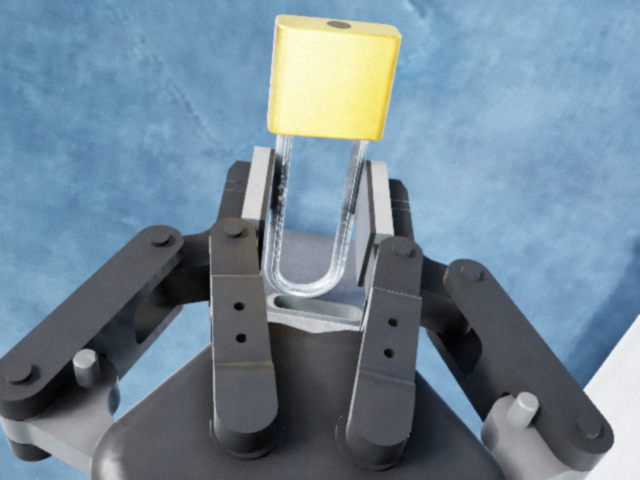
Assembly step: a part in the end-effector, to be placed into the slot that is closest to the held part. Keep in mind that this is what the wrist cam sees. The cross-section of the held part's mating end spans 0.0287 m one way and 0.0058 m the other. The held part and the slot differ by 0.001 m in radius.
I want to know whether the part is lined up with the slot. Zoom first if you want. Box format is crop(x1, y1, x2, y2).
crop(50, 0, 420, 370)
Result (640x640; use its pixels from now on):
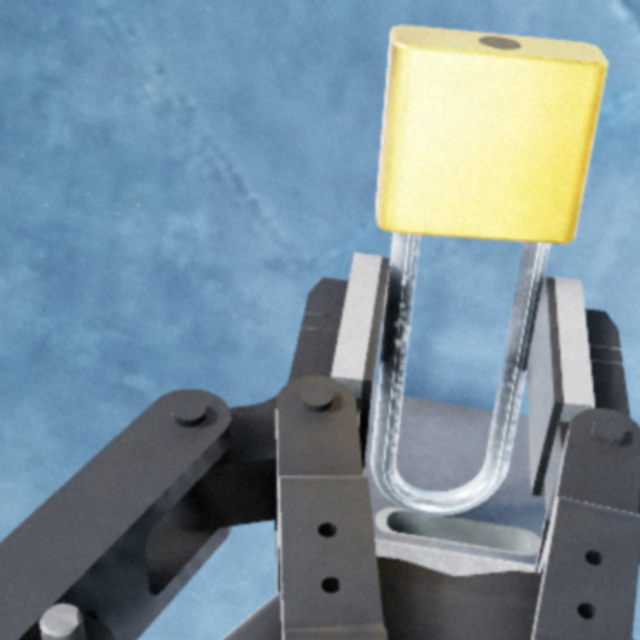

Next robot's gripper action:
Turn the part 11° clockwise, as seen from its tail end. Shift the part 5.8 mm to the right and 1.8 mm nearer to the camera. Then push it straight in.

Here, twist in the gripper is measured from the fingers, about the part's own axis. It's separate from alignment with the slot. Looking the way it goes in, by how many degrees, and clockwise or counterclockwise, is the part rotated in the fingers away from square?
It's rotated 6° counterclockwise away from square.

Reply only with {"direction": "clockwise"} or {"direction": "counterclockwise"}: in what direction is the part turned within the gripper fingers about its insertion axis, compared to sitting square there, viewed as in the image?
{"direction": "counterclockwise"}

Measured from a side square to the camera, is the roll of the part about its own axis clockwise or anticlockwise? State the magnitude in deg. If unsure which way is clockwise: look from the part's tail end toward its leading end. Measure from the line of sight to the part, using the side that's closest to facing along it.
9° anticlockwise
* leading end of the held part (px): (433, 513)
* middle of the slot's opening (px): (458, 530)
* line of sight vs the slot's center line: 50°
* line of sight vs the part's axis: 51°
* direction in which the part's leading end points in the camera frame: [-0.12, 0.83, 0.55]
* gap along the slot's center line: 2.1 mm
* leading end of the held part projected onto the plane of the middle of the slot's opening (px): (432, 520)
